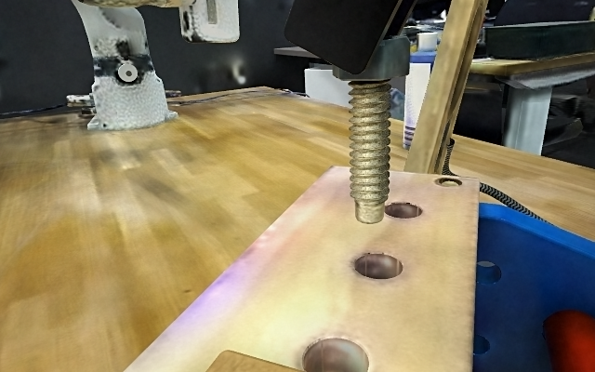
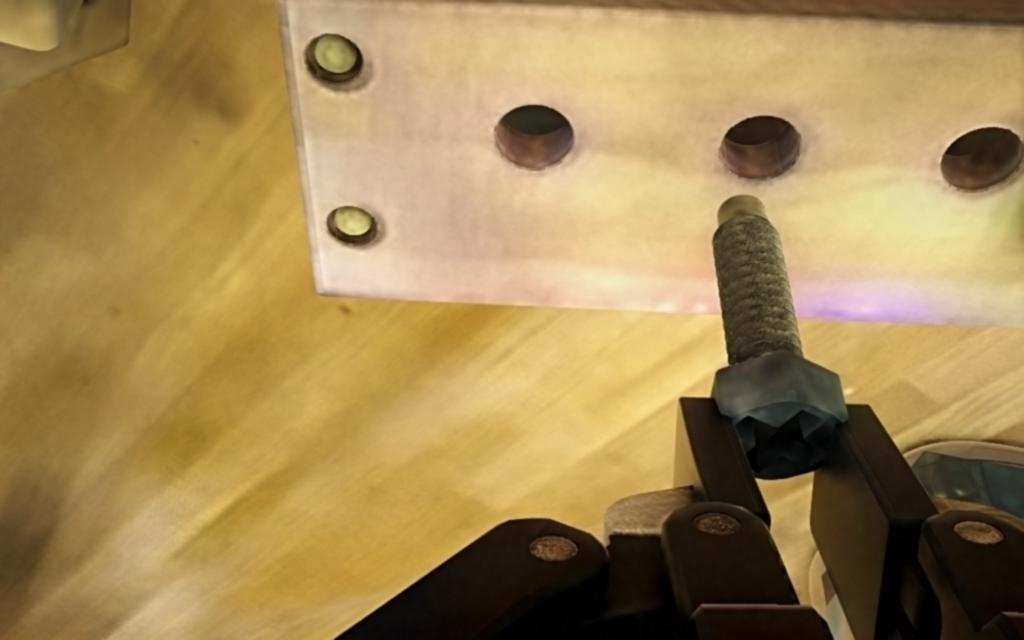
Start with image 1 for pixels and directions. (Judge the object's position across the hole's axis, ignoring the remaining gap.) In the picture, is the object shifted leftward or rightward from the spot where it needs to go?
It's shifted leftward.

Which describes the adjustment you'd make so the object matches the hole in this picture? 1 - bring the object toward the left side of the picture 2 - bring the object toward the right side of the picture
2

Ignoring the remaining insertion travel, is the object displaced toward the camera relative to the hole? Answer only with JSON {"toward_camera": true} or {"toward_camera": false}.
{"toward_camera": false}
